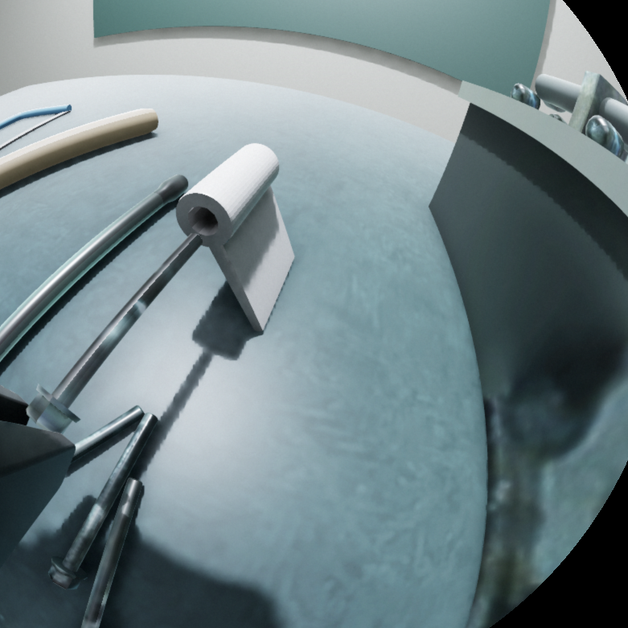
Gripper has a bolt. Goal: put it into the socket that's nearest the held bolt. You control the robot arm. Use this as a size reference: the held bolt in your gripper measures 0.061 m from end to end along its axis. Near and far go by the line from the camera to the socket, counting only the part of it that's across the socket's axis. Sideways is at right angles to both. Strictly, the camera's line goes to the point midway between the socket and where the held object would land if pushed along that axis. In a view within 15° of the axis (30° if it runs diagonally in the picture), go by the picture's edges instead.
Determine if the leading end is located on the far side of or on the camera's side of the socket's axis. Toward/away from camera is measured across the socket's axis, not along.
Far side

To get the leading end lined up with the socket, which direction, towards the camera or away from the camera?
Towards

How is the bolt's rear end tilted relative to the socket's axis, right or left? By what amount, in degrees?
Left, 1 deg
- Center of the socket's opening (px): [202, 221]
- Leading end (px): [196, 238]
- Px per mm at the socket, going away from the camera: 2.6
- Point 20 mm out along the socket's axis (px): [163, 265]
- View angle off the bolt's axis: 48 deg
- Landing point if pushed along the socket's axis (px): [203, 230]
